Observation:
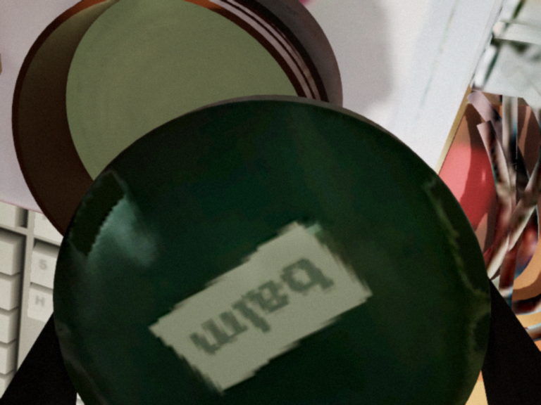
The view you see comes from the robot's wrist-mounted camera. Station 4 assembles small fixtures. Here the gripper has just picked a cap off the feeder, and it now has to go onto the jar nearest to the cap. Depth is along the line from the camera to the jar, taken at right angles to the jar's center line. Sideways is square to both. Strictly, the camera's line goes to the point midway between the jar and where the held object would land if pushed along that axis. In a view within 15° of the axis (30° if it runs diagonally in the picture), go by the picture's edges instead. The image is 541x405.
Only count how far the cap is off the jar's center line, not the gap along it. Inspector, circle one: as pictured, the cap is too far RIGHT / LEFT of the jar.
Right
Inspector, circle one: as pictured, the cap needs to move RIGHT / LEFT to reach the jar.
Left
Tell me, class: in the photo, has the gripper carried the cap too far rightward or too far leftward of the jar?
It has carried it too far rightward.
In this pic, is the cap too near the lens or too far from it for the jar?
Too far
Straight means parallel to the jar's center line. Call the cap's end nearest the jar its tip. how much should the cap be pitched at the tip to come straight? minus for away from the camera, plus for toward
+13°
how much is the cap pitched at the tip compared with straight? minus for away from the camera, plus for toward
-13°
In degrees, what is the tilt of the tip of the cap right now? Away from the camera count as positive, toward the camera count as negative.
+13°
